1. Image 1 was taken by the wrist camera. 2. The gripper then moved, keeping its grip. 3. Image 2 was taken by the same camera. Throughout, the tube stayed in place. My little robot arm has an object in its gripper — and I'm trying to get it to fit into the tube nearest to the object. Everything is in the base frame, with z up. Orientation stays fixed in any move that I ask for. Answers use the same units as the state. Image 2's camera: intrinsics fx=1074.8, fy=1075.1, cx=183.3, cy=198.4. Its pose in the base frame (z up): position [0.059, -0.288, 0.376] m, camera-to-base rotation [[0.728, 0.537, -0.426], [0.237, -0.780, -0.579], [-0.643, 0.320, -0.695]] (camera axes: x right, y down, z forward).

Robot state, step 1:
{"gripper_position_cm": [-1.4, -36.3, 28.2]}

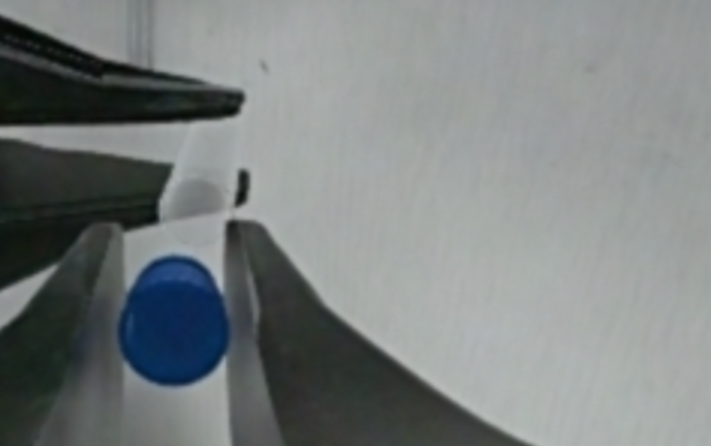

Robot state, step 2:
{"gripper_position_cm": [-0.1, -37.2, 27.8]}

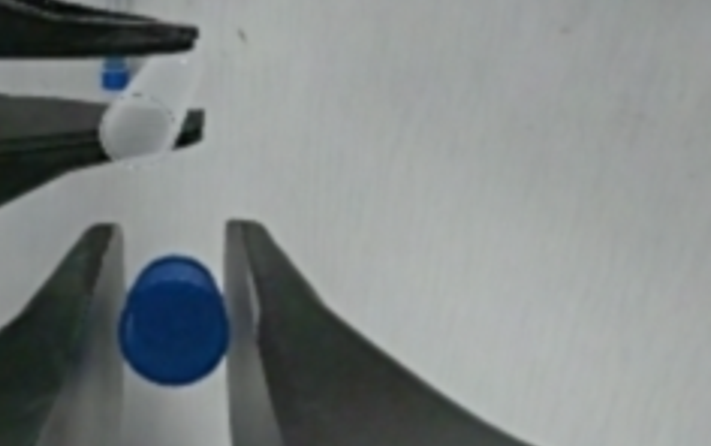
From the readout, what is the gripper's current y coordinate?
-37.2
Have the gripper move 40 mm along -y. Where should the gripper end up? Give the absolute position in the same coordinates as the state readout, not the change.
[-0.1, -41.2, 27.8]
